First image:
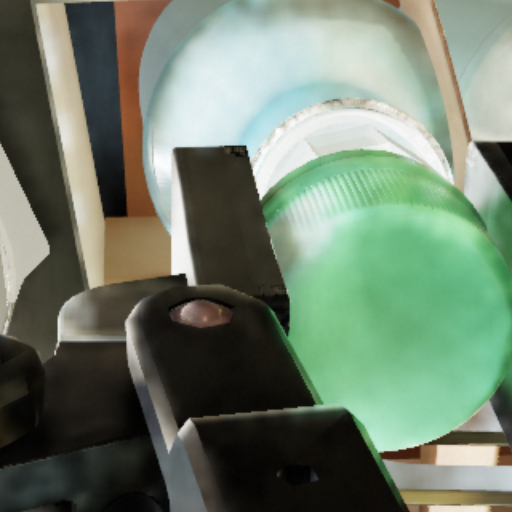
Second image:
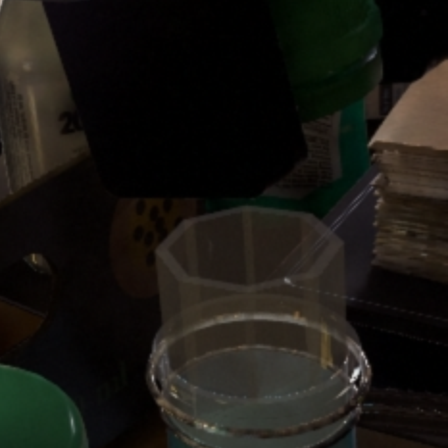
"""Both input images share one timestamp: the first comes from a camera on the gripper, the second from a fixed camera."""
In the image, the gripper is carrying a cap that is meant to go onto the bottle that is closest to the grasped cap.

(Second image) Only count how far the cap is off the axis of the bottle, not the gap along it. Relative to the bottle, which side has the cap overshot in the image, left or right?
Right

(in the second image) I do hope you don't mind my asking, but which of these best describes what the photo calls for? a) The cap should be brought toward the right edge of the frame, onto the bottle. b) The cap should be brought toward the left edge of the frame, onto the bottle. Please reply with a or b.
b

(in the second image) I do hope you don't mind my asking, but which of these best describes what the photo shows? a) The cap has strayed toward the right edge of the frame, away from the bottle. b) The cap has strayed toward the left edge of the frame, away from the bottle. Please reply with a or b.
a

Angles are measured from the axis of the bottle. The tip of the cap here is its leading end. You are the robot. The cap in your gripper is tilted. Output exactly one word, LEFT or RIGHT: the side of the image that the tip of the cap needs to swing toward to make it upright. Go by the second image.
LEFT

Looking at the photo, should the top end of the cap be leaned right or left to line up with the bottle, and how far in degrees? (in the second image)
Right, 7°

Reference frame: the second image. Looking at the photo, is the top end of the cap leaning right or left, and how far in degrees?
Left, 7°

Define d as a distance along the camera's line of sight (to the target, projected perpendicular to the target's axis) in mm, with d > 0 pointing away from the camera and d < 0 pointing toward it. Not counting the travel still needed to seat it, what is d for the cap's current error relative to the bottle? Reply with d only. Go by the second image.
3.1

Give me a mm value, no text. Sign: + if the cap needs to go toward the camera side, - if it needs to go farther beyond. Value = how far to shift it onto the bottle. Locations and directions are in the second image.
3.1

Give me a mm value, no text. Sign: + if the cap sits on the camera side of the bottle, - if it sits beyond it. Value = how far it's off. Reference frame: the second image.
-3.1

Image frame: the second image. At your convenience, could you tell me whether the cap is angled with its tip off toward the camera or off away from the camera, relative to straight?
Toward

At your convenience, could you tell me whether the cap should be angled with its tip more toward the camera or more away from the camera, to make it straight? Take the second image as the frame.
Away

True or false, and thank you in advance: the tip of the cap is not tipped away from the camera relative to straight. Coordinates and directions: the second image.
True
